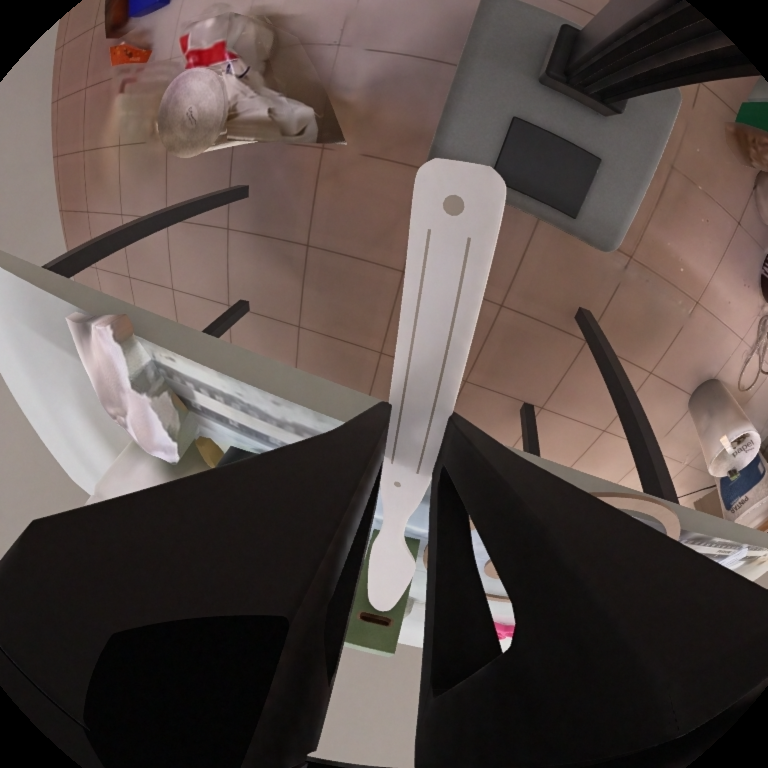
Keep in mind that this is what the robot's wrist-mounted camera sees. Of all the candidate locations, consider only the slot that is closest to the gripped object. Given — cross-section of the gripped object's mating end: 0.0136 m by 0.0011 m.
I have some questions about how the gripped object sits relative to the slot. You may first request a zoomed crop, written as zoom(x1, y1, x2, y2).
zoom(320, 550, 420, 650)
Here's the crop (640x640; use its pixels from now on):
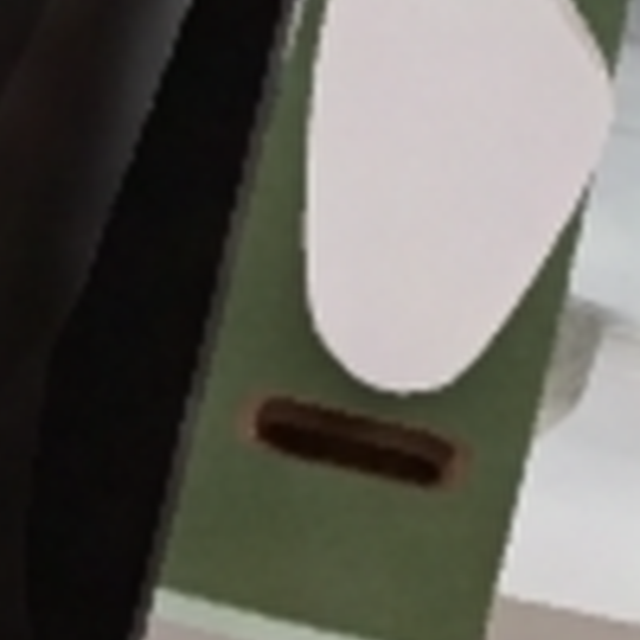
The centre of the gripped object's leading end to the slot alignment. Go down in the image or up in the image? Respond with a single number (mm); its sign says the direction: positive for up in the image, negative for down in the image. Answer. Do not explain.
-4
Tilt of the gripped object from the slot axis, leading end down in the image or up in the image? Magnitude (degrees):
7° down
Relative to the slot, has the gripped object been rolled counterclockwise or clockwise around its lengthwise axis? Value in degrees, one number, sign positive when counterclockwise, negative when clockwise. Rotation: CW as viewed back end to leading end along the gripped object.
-12
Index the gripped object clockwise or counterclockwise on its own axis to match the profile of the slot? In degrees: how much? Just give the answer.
12° counterclockwise
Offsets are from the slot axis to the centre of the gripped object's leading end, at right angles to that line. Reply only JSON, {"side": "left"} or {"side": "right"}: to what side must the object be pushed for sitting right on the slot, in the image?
{"side": "left"}
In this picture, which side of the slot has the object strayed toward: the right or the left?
It has strayed toward the right.
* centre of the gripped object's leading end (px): [373, 378]
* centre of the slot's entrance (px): [354, 442]
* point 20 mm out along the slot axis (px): [371, 403]
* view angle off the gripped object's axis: 19°
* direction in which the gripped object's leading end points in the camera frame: [-0.10, 0.83, 0.55]
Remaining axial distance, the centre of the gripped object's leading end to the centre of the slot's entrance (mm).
Can't tell exactly when looking along the axis: about 0 to 20 mm. A look from the side would settle it.
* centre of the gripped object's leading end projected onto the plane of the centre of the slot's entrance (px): [365, 399]
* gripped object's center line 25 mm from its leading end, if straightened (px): [399, 316]
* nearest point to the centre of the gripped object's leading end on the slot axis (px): [362, 423]
